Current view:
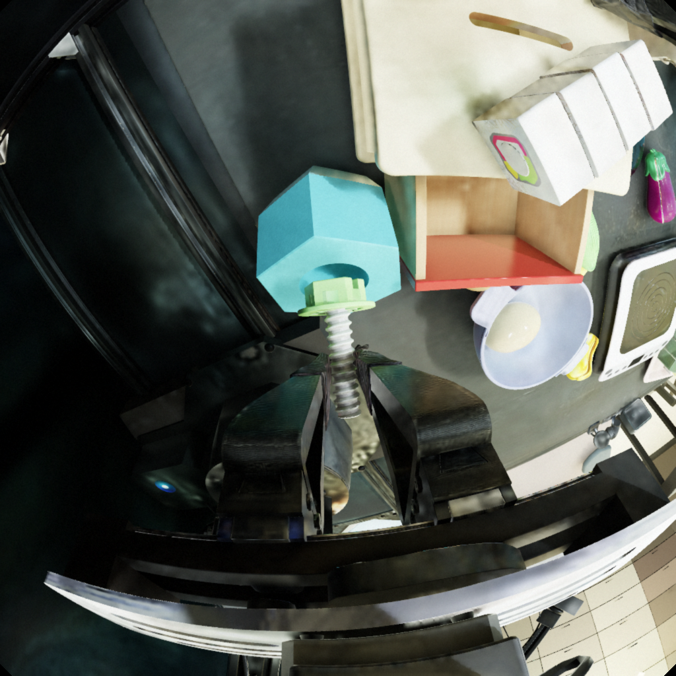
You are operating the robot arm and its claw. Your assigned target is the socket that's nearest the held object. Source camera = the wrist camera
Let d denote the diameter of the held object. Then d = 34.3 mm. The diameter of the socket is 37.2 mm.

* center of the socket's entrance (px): (334,283)
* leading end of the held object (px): (333,282)
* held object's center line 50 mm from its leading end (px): (346,394)
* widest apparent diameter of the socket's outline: 71 px
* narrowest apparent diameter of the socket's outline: 37 px
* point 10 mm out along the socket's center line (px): (336,300)
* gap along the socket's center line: 13.9 mm
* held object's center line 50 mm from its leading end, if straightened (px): (346,394)
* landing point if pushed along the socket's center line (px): (330,257)

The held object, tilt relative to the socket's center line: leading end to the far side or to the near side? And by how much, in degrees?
near side, 22.0°

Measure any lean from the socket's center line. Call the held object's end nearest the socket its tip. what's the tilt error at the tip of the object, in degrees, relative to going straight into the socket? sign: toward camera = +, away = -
+22.0°

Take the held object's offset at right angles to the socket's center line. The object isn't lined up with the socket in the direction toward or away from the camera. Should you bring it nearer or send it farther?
Farther

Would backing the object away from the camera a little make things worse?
No
